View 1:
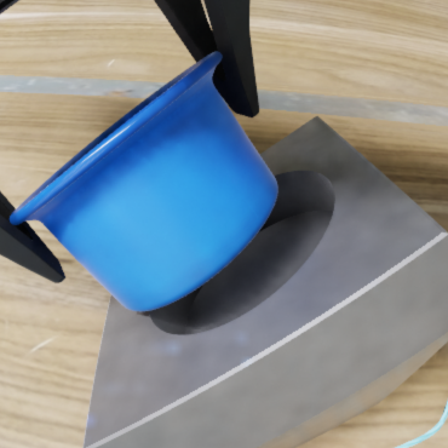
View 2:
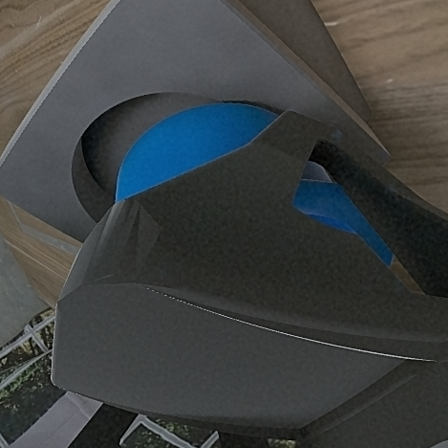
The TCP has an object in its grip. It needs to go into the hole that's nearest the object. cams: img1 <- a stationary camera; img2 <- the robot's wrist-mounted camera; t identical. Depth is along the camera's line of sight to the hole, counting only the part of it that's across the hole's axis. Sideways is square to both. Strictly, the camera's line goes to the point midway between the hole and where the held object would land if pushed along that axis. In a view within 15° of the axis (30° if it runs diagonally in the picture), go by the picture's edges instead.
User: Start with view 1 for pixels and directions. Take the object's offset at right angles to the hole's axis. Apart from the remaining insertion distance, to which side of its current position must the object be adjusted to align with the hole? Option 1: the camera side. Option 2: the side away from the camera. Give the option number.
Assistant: 1

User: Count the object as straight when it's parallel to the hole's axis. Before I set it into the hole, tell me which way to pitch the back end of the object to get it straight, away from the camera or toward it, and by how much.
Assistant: Toward the camera by 4°
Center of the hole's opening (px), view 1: [235, 244]
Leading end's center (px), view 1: [199, 242]
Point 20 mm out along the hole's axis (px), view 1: [196, 196]
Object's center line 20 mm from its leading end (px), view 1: [160, 195]
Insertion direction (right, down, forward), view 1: [0.52, 0.76, 0.40]
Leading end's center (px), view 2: [216, 183]
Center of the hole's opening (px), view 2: [173, 184]
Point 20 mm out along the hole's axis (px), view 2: [175, 227]
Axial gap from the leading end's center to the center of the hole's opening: 3 mm
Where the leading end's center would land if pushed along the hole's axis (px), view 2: [215, 177]
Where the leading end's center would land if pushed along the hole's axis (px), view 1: [205, 249]

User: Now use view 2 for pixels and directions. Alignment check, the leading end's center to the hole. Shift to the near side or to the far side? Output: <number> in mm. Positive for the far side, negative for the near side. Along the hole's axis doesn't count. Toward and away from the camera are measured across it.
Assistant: 1
